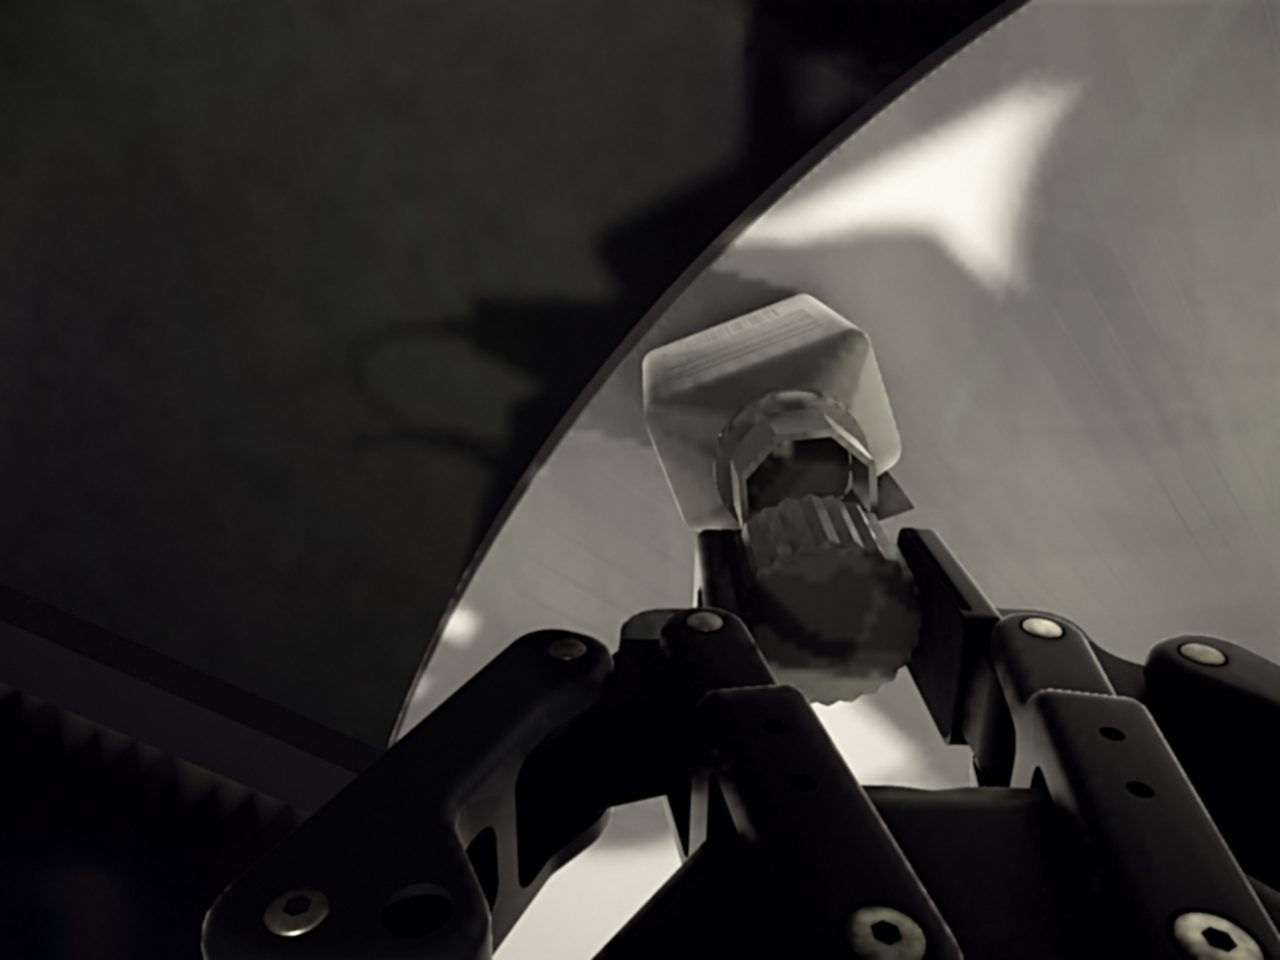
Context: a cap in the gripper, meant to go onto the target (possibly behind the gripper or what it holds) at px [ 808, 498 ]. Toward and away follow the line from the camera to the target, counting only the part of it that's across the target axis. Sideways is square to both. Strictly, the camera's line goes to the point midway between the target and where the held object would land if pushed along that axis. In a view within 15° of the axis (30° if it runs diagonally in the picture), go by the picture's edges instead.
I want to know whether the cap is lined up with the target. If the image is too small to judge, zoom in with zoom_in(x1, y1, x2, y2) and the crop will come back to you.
zoom_in(650, 320, 1130, 800)
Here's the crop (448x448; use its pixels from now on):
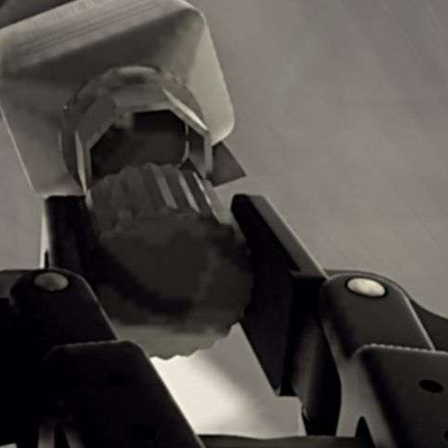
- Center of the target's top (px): [148, 166]
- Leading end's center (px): [149, 238]
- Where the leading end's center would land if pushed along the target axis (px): [144, 227]
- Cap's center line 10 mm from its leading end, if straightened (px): [158, 260]

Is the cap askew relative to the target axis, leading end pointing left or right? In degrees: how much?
2° right

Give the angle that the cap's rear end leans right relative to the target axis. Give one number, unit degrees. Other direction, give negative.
-2
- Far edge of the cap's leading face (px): [180, 301]

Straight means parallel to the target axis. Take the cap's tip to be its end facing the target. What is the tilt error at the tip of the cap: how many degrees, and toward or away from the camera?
4° toward the camera

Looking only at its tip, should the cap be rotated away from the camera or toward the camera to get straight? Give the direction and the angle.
Away from the camera, 4°
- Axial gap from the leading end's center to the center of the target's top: 0.0054 m

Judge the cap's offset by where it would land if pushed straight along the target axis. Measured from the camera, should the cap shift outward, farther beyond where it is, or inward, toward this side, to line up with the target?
Inward

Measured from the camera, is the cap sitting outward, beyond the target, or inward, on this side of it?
Outward

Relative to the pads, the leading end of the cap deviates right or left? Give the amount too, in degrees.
1° left
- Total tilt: 4°
